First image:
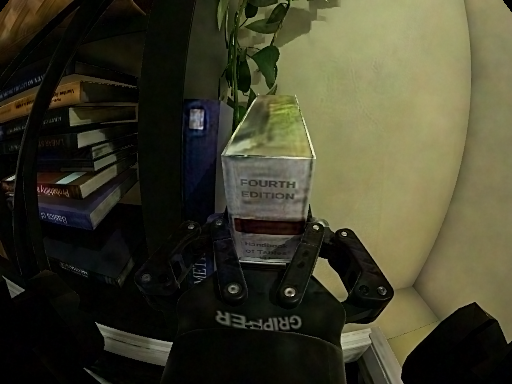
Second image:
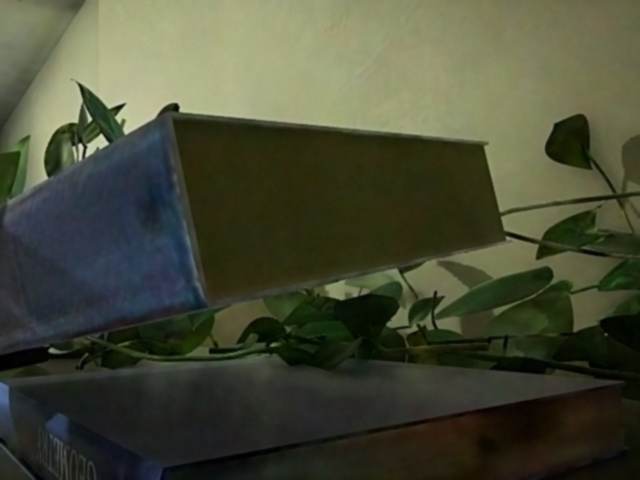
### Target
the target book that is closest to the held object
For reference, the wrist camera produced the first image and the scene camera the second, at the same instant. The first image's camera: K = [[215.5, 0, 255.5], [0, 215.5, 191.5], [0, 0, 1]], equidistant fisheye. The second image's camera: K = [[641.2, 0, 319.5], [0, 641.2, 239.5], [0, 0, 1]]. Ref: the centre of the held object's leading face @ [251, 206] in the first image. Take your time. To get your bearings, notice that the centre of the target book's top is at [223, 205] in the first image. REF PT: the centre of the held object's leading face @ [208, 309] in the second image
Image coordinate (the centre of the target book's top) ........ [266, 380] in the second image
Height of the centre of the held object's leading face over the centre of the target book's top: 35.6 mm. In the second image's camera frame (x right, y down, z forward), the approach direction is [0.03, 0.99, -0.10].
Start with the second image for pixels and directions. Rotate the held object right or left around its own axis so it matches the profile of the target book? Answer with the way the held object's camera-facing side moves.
Left
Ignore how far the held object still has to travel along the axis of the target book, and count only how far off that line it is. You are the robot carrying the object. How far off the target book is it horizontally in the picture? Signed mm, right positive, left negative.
-27.5 mm
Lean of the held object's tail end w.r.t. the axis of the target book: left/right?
Left
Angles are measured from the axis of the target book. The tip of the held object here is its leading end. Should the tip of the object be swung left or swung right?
It should be swung left.
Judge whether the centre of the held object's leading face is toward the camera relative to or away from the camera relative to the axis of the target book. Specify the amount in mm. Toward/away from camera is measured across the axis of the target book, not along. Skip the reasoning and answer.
Toward, 0.7 mm
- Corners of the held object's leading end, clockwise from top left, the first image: [258, 93], [259, 221], [244, 321], [220, 152]
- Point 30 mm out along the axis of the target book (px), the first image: [245, 206]
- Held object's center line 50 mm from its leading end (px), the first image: [292, 208]
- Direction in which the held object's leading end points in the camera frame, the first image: [-0.99, -0.05, 0.10]
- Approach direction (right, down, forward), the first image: [-0.99, -0.07, -0.08]
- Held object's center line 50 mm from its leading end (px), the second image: [187, 209]
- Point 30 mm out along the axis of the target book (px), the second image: [265, 319]
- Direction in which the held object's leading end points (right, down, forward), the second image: [0.22, 0.97, -0.07]
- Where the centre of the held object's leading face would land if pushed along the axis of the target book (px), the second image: [209, 383]
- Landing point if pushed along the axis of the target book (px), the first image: [221, 204]
